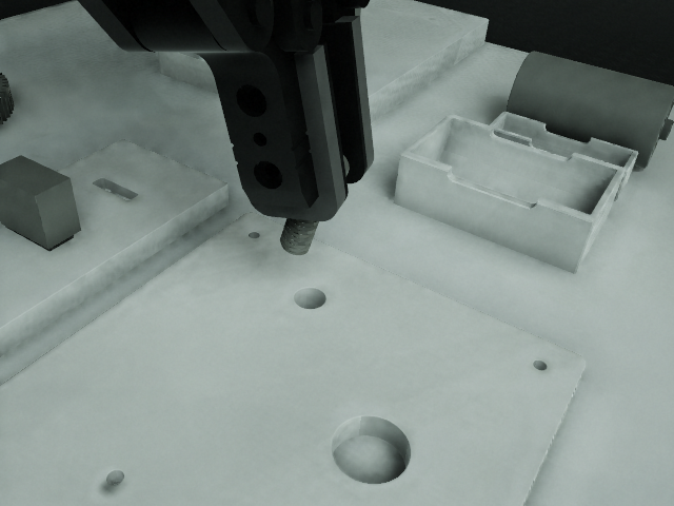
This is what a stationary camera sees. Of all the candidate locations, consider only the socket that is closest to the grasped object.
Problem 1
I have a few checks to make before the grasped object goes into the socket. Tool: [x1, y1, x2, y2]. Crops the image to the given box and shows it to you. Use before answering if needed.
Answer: [220, 190, 360, 330]
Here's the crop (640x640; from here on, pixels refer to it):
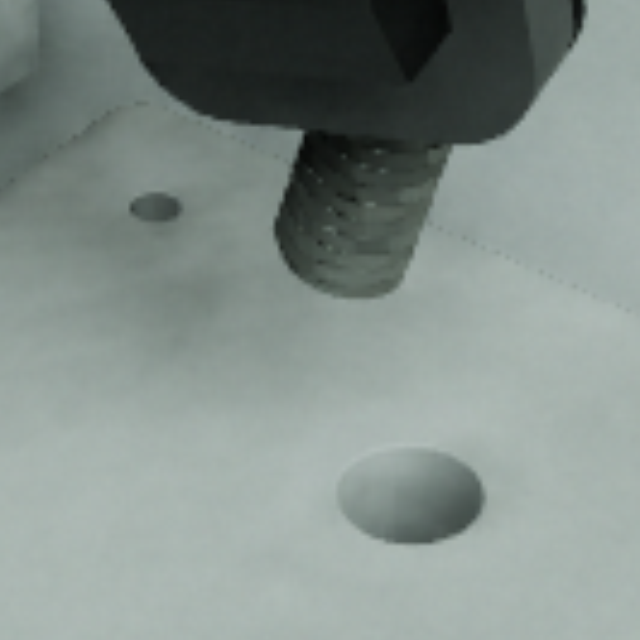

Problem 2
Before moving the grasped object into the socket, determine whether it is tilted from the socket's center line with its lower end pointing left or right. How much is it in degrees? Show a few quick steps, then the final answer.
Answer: Lower end at [339, 250]
10 mm back along its center line: [384, 120]
If it were straight, that would be at [344, 102]
The difference has a component of 41.5 px right
At about 18.52 px/mm, that's 41.5 / 18.52 = 2.2 mm
Its rear end leans asin(2.2 / 10) = 13° that way, so its lower end points left
So: left, 13°

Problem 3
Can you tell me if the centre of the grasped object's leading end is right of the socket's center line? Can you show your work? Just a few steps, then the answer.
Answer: Lower end at [339, 250], socket at [410, 492]
Gap along the axis ≈ 16.7 mm
Pushed straight in, it lands at [332, 474]
Its miss has a component of 77.9 px left
Scale that way ≈ 16.83 px/mm
Offset = 77.9 / 16.83 = 4.6 mm
So: no

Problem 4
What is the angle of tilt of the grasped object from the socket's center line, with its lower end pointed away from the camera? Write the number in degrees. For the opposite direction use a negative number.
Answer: 6

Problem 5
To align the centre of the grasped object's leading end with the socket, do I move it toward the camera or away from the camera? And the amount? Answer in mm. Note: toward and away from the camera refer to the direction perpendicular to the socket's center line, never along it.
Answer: toward, 1.4 mm
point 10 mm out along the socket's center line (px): [416, 361]
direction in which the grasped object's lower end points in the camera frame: [-0.29, 0.69, 0.66]
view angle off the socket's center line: 49°
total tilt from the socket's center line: 14°
